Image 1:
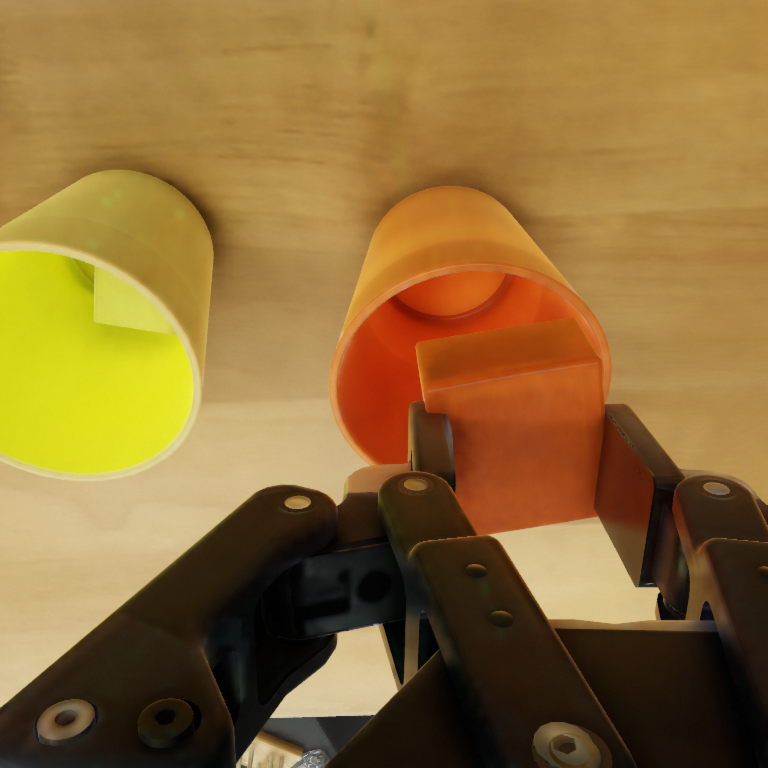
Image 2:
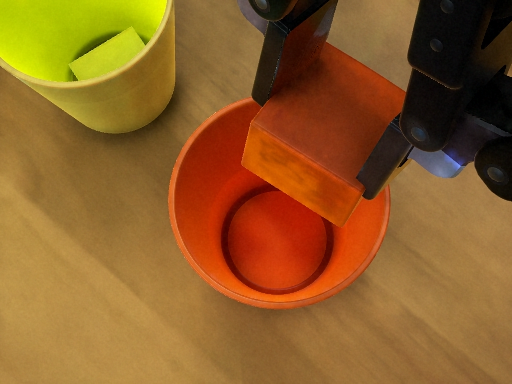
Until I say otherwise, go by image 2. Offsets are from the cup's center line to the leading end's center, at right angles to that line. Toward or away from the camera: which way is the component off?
Away from the camera
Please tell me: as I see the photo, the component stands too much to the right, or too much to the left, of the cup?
Too much to the right
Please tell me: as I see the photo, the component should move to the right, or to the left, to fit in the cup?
To the left
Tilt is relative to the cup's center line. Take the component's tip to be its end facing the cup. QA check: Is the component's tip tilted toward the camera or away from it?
The tip is tilted 11° toward the camera.
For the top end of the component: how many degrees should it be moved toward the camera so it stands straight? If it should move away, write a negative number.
+11°
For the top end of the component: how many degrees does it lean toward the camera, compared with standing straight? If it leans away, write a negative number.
-11°
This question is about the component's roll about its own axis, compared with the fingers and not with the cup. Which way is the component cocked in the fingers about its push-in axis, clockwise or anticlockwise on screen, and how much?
anticlockwise, 10°
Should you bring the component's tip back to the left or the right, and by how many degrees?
The right, 7°
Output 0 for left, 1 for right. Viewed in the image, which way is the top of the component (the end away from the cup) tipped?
1
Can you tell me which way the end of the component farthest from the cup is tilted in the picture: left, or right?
Right
